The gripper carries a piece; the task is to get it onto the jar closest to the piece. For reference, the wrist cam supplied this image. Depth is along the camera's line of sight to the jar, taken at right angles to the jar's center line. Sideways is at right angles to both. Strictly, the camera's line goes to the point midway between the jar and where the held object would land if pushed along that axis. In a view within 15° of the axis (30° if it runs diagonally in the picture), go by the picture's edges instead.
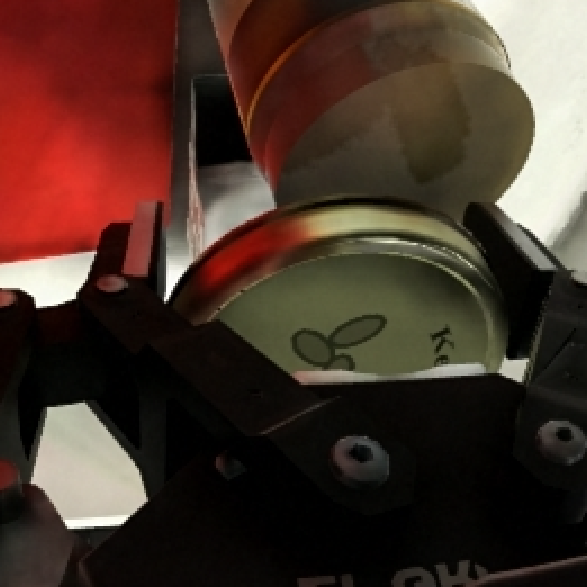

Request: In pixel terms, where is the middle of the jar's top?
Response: (411, 174)
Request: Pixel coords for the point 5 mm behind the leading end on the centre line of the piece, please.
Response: (336, 358)
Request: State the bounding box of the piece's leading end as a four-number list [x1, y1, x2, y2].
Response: [157, 193, 496, 448]
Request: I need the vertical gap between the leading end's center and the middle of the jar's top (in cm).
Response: 3.36 cm
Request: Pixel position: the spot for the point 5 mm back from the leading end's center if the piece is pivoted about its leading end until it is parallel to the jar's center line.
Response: (337, 362)
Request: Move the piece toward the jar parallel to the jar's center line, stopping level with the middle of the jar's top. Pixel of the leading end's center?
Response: (298, 221)
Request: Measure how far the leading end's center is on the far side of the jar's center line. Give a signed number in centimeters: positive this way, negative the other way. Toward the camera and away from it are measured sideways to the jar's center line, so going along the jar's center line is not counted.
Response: +0.12
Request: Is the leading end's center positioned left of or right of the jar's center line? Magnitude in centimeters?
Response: Left, 2.96 cm
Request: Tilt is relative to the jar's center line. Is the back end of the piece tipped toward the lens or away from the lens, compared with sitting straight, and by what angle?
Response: Toward the lens, 19°
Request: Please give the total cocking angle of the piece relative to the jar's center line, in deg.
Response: 19 degrees
